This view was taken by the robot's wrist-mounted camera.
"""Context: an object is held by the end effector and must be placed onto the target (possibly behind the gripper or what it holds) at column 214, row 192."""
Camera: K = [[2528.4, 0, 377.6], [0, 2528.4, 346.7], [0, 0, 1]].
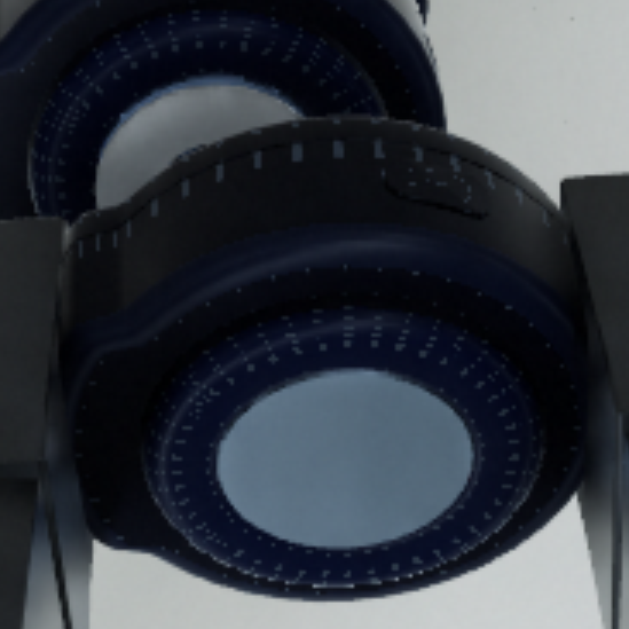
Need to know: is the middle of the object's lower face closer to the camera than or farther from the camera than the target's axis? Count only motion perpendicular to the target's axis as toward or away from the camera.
farther

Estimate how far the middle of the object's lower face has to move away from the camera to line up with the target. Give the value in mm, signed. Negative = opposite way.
-2.6

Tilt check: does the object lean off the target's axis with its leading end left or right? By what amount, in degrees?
3 deg right

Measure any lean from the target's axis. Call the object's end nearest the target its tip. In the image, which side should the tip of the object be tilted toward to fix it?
Left

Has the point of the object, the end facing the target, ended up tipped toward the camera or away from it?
Toward the camera

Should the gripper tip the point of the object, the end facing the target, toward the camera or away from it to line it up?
Away from it

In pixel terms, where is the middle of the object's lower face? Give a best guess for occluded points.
(317, 309)

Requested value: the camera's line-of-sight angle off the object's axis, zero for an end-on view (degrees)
44

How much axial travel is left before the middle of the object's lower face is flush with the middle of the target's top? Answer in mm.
10.0 mm

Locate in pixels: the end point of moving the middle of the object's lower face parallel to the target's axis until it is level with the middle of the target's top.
(301, 216)
